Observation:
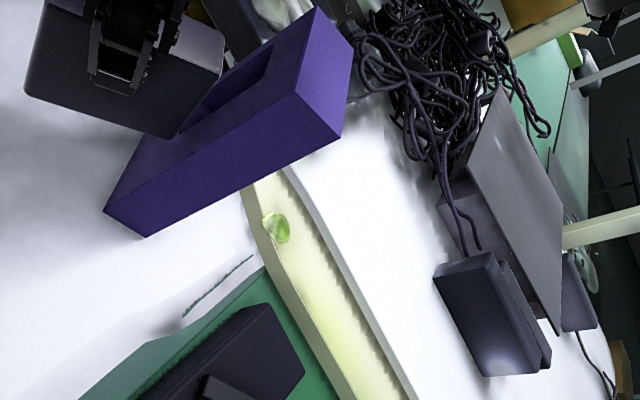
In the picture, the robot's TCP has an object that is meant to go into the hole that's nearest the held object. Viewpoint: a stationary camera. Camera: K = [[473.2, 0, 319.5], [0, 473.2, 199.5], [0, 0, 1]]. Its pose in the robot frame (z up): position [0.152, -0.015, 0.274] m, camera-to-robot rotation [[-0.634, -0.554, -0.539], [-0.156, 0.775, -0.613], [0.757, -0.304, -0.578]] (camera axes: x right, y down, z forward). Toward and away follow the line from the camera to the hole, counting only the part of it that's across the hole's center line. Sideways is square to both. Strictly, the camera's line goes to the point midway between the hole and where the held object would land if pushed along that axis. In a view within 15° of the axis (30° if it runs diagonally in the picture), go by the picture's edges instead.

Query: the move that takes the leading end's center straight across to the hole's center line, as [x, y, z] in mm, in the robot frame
[0.0, -16.4, -1.3]
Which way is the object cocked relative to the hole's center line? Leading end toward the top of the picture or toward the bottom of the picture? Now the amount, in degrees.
Up, 20.2°
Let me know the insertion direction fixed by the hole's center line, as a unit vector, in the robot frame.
[-1.00, 0.00, 0.00]
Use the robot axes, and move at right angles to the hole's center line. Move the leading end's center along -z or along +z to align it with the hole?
-z
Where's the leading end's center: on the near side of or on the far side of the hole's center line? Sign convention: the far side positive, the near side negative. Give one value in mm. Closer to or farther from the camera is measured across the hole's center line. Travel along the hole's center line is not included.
-13.0
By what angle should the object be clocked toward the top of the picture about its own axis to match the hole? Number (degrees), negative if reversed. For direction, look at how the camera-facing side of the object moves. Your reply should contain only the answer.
3.2
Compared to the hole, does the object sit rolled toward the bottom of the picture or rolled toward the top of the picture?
Down
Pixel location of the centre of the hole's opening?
(224, 91)
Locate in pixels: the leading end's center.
(197, 92)
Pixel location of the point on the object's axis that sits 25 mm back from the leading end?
(149, 73)
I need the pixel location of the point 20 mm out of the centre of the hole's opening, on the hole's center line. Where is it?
(196, 65)
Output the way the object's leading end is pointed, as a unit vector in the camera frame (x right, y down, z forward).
[0.81, 0.25, 0.53]
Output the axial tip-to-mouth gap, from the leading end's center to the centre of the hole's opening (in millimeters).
13.5 mm
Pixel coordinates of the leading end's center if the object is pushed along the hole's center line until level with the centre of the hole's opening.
(217, 109)
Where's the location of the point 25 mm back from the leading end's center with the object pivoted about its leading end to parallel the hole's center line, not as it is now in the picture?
(158, 58)
